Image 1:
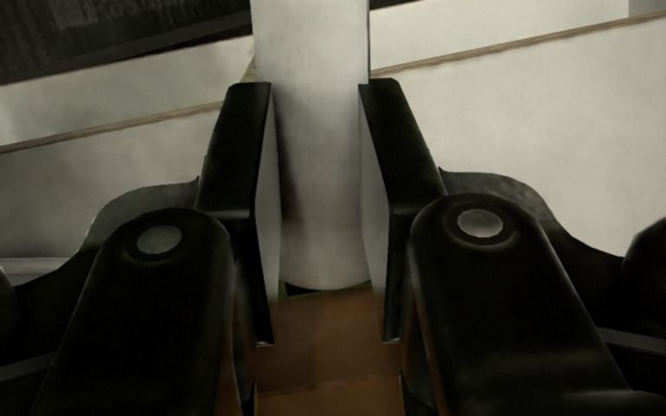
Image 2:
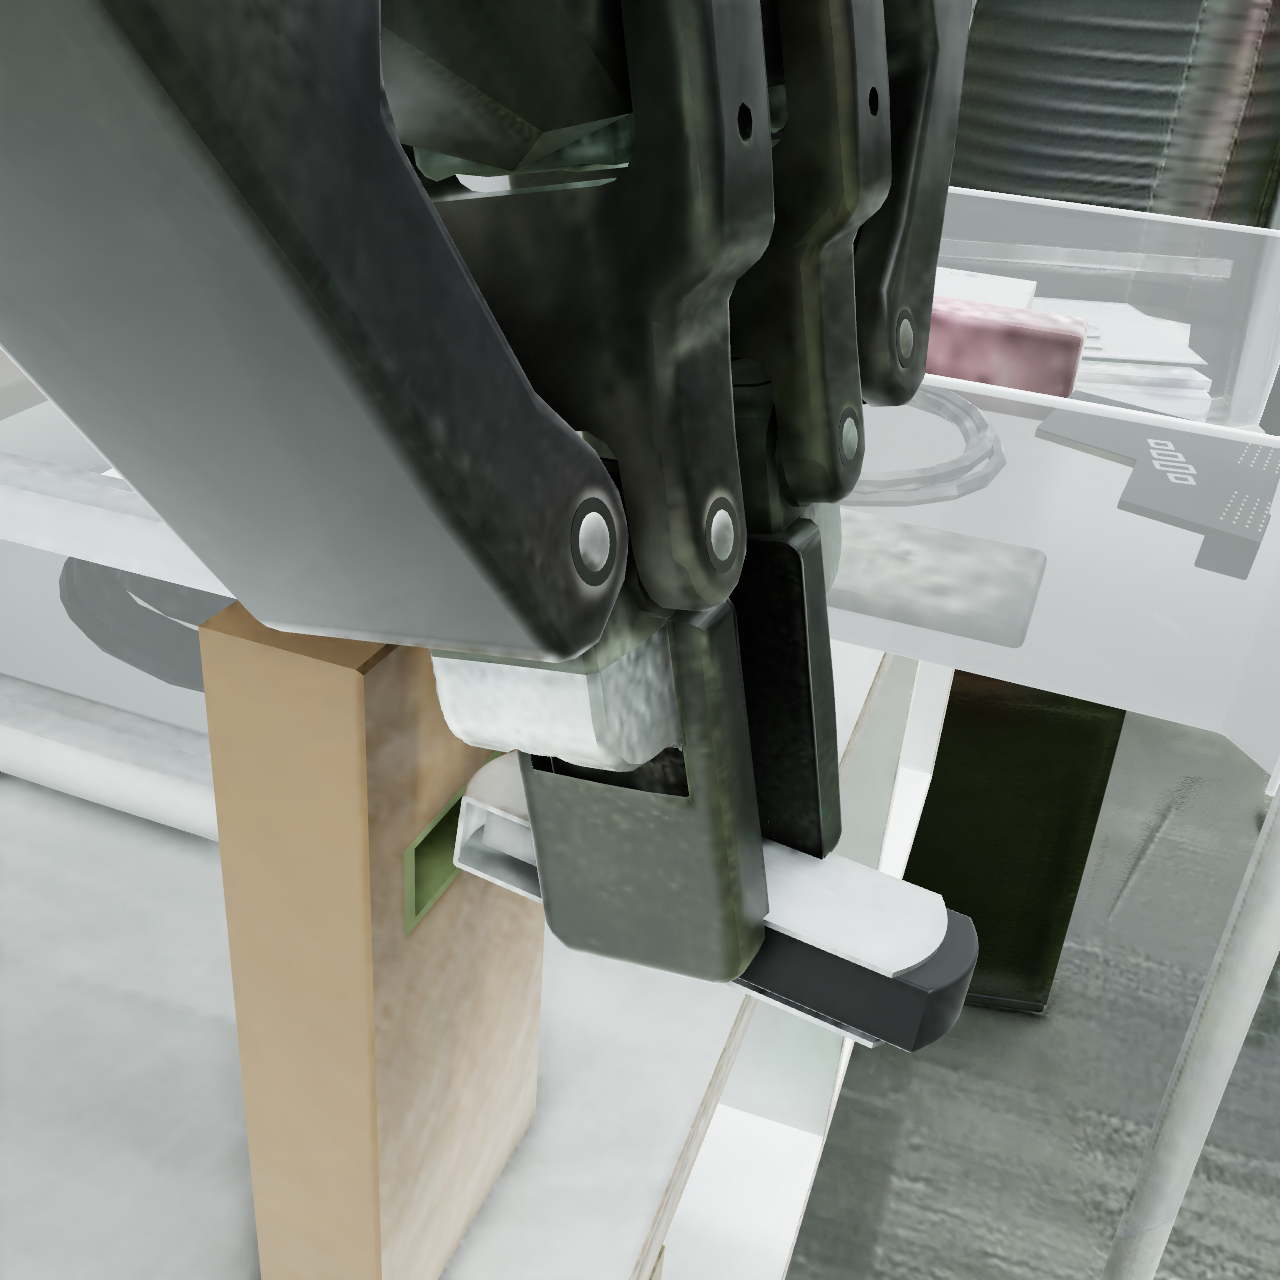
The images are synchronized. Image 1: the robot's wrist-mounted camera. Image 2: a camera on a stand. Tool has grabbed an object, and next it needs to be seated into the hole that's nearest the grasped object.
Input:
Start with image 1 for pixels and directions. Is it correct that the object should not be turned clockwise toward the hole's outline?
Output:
Yes
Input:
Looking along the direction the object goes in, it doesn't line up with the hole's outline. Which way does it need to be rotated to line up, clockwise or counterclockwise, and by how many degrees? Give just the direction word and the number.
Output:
counterclockwise 9.9
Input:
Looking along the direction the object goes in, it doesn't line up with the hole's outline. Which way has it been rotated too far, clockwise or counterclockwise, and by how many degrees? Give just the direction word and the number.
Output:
clockwise 9.9
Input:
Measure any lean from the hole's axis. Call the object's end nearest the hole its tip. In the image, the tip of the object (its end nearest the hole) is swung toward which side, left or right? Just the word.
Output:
left
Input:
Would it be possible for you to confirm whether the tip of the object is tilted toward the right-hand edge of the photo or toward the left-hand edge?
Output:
It is tilted toward the left-hand edge.
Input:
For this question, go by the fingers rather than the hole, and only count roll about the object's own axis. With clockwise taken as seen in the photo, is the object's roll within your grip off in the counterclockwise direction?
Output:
No
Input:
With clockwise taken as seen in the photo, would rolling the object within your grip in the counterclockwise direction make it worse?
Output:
No
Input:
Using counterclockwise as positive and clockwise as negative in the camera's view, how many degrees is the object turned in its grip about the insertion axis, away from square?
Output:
-8.9°
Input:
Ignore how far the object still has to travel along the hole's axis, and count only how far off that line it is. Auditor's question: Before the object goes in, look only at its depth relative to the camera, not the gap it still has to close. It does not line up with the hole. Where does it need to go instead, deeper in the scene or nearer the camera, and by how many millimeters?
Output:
Deeper in the scene, 7 mm
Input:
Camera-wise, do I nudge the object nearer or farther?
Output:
farther
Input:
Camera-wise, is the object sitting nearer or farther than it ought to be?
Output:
nearer
